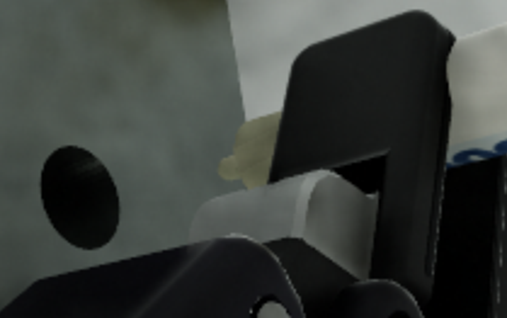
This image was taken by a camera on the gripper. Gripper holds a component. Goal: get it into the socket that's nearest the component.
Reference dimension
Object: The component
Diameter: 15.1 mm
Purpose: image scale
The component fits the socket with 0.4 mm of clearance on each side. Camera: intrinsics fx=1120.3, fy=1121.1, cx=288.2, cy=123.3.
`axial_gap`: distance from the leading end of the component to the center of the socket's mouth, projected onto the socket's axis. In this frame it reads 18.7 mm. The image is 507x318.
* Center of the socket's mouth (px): (81, 197)
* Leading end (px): (220, 171)
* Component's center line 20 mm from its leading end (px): (330, 139)
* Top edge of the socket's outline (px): (62, 146)
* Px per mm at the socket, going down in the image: 6.8
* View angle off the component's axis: 50°
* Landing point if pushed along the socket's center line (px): (127, 205)
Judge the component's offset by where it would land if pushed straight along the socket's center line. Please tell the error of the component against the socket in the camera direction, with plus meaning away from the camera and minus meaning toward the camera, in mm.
+9 mm
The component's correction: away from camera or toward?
Toward the camera.
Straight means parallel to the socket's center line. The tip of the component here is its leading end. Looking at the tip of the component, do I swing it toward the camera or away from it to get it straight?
Toward
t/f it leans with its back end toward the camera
true
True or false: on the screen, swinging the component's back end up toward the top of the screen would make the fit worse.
False
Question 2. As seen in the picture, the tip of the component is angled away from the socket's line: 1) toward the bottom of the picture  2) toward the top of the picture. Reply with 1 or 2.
2
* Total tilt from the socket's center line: 6°
